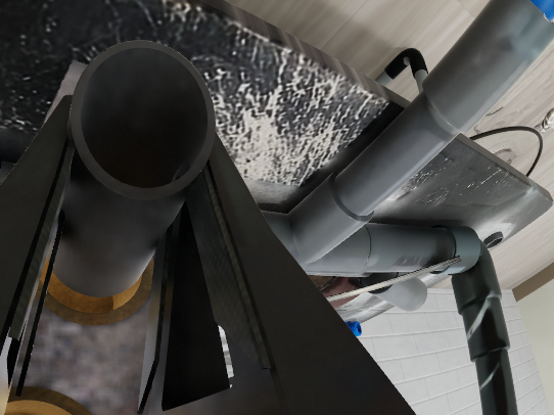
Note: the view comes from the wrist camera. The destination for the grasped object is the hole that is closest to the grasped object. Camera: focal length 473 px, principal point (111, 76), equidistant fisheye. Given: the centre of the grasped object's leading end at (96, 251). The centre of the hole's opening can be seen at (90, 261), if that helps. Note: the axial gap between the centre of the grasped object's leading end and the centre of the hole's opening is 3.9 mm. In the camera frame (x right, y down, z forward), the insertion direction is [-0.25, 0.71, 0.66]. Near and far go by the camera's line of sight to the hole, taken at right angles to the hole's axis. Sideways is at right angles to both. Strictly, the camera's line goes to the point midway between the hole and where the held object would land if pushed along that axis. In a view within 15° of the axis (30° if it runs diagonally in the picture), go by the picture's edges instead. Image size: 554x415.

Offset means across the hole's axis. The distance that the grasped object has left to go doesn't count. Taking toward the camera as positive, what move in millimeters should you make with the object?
1.8 mm
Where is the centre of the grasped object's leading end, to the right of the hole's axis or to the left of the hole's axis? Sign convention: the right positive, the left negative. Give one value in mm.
0.1
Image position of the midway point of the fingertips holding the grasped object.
(129, 132)
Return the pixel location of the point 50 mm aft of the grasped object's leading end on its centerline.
(141, 127)
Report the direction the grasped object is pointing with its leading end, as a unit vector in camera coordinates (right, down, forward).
[-0.19, 0.73, 0.66]
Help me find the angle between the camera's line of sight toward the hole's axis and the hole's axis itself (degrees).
27 degrees
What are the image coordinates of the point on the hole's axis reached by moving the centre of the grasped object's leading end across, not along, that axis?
(93, 256)
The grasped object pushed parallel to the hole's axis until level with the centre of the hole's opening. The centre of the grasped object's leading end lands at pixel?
(93, 256)
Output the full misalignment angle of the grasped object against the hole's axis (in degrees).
4 degrees
